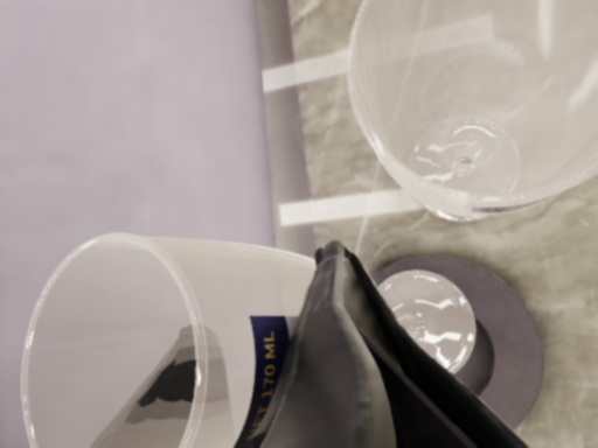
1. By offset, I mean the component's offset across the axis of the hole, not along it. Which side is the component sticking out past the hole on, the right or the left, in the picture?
left
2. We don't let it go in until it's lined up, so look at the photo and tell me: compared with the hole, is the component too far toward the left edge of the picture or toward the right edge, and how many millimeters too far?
Toward the left edge, 13 mm
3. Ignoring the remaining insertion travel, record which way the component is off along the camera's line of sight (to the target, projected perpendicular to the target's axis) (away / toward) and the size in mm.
Toward, 18 mm
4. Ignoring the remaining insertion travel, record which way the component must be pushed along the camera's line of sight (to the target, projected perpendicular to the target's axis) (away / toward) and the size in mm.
Away, 18 mm
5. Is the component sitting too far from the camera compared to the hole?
No
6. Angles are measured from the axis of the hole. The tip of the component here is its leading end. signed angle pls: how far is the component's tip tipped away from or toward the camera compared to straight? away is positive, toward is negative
+10°
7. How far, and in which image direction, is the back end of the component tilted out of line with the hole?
12° to the left
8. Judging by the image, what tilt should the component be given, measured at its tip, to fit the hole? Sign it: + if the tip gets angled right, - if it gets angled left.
-12°
